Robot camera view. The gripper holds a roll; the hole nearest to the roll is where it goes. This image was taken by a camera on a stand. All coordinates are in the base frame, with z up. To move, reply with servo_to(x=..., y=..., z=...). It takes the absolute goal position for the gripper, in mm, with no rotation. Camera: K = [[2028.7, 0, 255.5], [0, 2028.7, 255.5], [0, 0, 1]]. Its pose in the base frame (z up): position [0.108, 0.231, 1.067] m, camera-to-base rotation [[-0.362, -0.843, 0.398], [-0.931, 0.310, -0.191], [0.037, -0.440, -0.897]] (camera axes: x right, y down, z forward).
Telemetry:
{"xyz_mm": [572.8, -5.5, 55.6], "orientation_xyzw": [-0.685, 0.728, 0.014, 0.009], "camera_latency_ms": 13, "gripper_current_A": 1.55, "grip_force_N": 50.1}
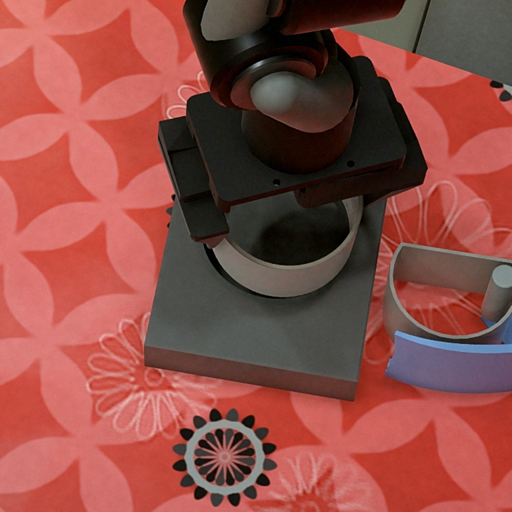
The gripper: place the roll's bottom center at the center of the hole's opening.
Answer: servo_to(x=579.3, y=-5.9, z=39.8)
